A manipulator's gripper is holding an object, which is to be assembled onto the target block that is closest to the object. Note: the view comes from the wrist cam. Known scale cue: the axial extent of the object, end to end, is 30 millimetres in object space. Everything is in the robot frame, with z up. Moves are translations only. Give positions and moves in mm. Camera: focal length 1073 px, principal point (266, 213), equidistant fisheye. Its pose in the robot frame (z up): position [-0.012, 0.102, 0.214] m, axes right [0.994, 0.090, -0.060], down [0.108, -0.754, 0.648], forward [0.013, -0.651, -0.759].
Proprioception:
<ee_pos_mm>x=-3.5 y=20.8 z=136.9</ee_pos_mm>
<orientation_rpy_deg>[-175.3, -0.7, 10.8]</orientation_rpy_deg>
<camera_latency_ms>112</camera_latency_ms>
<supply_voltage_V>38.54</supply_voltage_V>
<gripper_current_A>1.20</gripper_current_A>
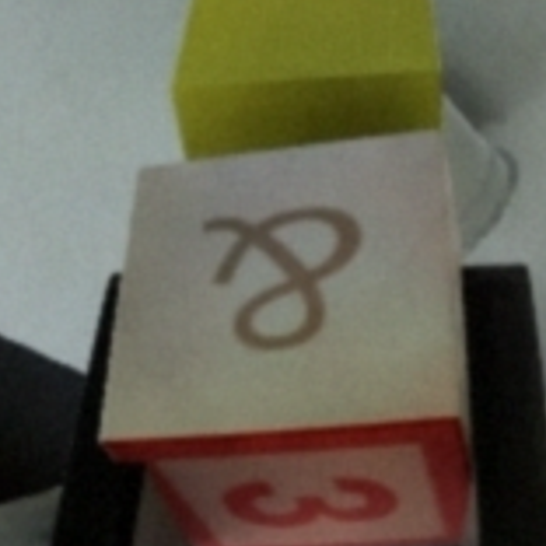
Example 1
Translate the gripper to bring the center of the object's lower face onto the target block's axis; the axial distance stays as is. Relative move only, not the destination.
x=-0.2 y=0.3 z=0.0
